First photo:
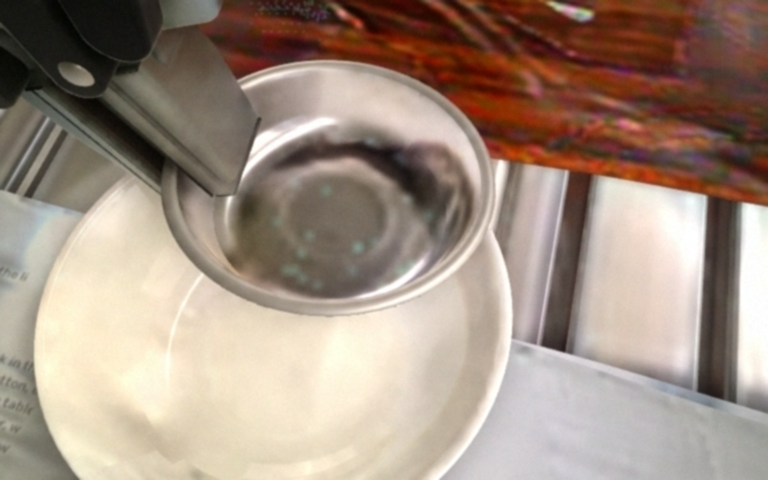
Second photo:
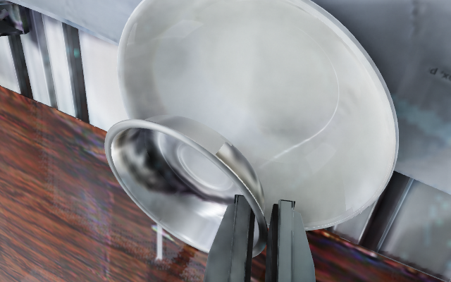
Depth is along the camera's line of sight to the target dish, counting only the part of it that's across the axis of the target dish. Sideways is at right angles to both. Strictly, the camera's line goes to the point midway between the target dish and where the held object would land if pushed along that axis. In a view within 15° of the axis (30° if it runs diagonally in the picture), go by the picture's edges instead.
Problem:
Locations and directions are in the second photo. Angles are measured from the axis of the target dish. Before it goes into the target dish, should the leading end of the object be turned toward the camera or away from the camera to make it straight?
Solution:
away
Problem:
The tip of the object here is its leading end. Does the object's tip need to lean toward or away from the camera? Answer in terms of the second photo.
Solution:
It needs to lean away from the camera.
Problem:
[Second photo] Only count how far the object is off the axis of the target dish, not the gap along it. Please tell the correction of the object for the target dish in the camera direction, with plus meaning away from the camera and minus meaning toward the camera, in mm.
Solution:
-20.5 mm
